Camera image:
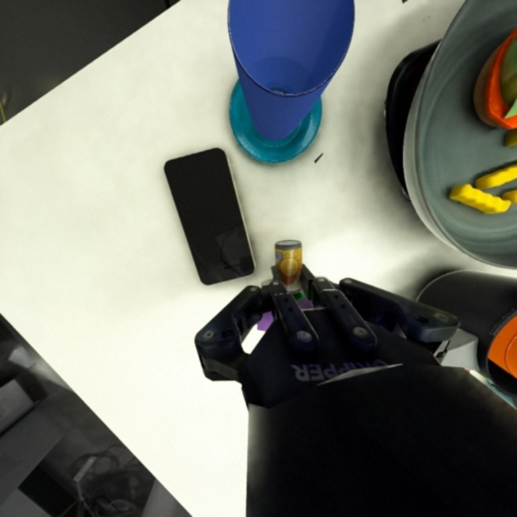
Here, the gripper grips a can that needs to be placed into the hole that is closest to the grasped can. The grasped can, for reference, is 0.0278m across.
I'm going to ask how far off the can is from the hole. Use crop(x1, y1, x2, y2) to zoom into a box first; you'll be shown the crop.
crop(260, 210, 370, 320)
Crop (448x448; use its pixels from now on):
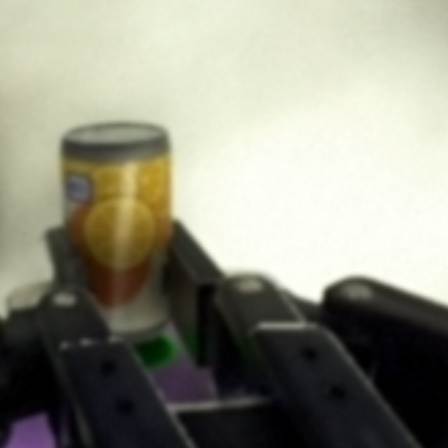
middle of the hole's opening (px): (116, 342)
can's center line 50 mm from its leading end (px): (114, 135)
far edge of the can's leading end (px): (119, 297)
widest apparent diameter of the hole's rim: 108 px
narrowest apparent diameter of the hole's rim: 43 px
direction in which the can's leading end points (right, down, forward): [0.07, 0.96, 0.28]
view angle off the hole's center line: 67 degrees
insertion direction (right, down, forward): [-0.01, 0.98, 0.18]
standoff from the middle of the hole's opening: 6.6 mm
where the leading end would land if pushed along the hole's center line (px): (117, 342)
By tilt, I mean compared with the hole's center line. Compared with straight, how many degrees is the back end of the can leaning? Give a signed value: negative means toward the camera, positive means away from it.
-7°
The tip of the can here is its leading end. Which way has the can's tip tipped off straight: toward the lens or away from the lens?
Away from the lens, by 7°.
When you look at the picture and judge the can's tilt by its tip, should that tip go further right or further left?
The tip should go further left.
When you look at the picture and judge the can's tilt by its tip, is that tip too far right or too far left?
The tip is too far right.
